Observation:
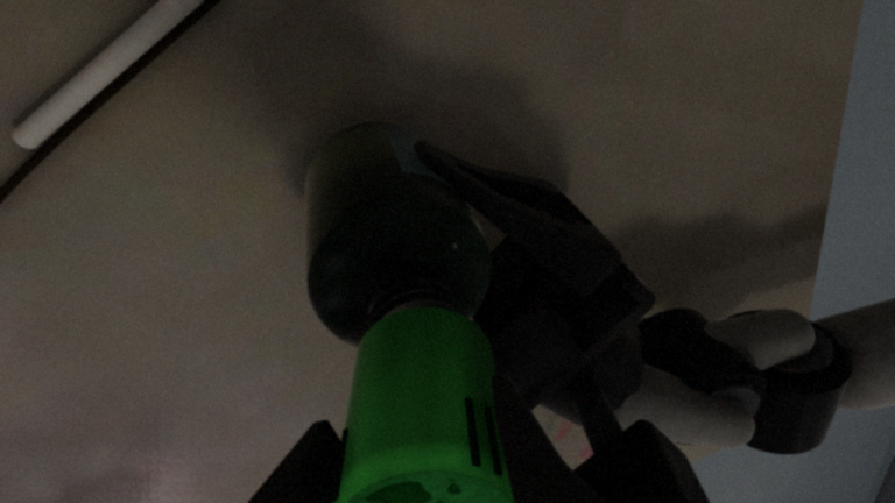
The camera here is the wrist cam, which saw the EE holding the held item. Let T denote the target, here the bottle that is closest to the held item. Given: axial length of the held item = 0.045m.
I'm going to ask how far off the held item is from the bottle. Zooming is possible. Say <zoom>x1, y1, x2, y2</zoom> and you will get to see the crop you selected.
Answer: <zoom>320, 213, 610, 503</zoom>
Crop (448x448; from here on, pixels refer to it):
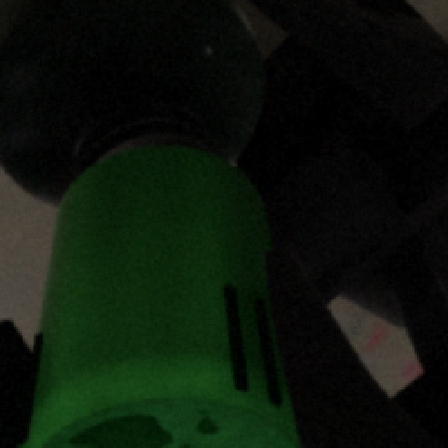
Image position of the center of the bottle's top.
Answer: [152, 191]
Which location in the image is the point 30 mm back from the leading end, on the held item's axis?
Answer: [164, 378]
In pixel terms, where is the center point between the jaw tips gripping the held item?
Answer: [150, 313]
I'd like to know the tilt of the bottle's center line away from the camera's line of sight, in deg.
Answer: 45 degrees
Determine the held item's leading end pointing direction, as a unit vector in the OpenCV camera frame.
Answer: [-0.06, -0.50, 0.87]
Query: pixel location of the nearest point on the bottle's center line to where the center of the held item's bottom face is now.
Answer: [161, 222]
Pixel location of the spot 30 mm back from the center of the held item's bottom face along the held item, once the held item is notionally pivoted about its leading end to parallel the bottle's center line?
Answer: [204, 382]
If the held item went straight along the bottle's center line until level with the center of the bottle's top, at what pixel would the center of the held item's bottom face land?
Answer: [152, 197]
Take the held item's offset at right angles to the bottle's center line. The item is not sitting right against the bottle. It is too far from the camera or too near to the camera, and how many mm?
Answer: Too far from the camera, by 1.5 mm.
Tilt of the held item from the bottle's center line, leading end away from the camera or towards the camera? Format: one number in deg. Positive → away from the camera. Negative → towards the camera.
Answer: 6
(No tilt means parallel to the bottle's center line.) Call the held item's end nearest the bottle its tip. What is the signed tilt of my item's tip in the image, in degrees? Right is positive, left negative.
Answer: 10°
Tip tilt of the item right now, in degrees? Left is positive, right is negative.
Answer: -10°
